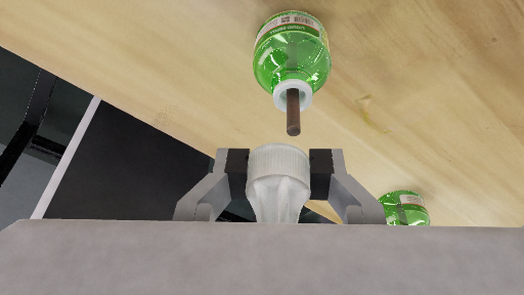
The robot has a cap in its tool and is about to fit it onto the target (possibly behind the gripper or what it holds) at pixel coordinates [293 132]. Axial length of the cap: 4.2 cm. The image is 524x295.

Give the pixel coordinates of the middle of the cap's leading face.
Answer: [278, 163]

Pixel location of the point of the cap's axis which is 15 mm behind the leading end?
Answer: [277, 190]

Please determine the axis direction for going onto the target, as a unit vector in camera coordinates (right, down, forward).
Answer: [0.04, -0.75, 0.66]

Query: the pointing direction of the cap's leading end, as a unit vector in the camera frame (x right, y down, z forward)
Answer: [0.04, -0.75, 0.67]

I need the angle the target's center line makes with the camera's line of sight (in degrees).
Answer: 46

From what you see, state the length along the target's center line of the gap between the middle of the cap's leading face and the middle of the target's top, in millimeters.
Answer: 18.0

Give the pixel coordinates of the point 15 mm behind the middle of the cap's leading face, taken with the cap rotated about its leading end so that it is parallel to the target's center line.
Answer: [277, 190]

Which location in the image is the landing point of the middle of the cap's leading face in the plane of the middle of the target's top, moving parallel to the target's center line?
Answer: [278, 134]

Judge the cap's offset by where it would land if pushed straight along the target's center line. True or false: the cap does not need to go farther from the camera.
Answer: True

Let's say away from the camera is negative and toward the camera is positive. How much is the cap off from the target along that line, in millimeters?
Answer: -1.5 mm

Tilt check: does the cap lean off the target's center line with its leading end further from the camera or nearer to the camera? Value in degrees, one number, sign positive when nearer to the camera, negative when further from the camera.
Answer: -1

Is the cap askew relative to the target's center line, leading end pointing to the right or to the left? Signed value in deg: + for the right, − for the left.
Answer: 0

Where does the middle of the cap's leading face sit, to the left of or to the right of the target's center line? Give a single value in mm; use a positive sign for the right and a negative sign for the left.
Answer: -7.4

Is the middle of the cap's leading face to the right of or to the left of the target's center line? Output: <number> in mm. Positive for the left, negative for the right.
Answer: 7.4
